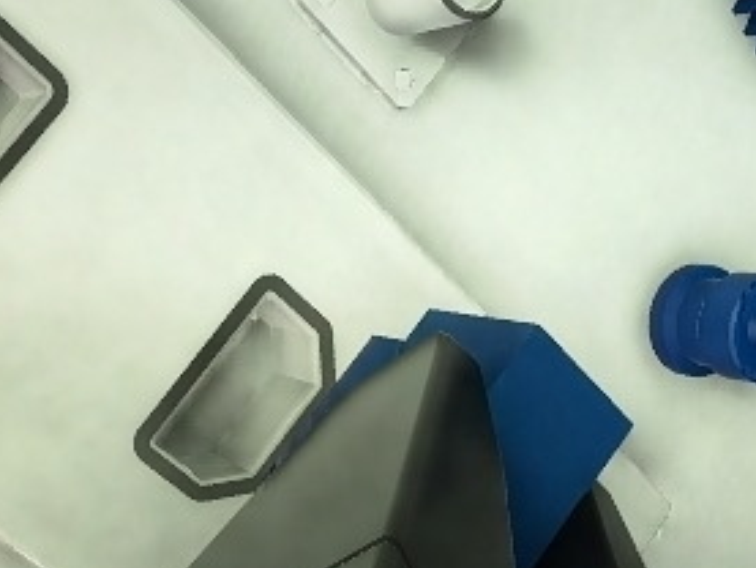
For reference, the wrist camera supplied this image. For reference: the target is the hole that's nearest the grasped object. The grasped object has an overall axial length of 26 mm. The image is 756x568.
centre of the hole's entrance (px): [249, 398]
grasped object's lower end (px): [348, 433]
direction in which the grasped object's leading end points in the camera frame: [-0.49, -0.15, 0.86]
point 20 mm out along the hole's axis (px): [336, 430]
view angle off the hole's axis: 24°
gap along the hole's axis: 17.7 mm
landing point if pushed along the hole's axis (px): [270, 405]
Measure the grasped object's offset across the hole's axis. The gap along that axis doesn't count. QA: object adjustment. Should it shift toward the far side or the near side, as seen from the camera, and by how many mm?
Near side, 2.4 mm
